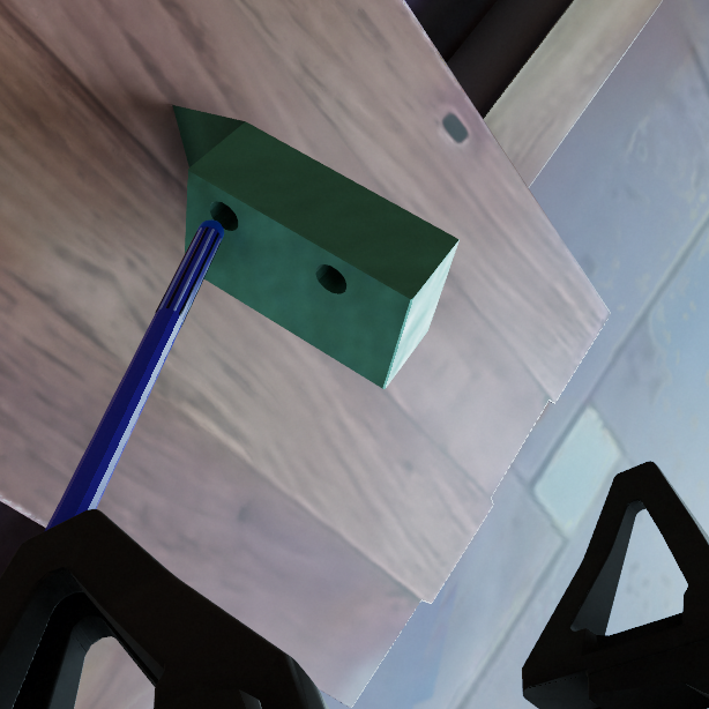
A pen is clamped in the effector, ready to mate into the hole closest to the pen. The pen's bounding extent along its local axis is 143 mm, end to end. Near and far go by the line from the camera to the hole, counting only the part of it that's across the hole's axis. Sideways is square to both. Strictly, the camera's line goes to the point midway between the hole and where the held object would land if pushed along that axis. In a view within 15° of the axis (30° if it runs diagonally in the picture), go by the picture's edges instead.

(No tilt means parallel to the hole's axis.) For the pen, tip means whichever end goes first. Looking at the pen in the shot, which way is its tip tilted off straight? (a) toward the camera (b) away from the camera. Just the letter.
b

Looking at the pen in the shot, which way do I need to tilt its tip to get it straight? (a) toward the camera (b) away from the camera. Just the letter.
a

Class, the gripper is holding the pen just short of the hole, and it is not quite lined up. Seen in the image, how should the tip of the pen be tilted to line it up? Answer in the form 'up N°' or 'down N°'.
down 13°

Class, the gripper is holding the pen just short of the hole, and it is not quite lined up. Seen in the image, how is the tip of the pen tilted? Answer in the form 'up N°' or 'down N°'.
up 13°

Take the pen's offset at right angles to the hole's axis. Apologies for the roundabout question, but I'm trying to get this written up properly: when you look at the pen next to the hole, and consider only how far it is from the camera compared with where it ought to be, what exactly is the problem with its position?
It's too far from the camera

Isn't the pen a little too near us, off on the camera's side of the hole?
No
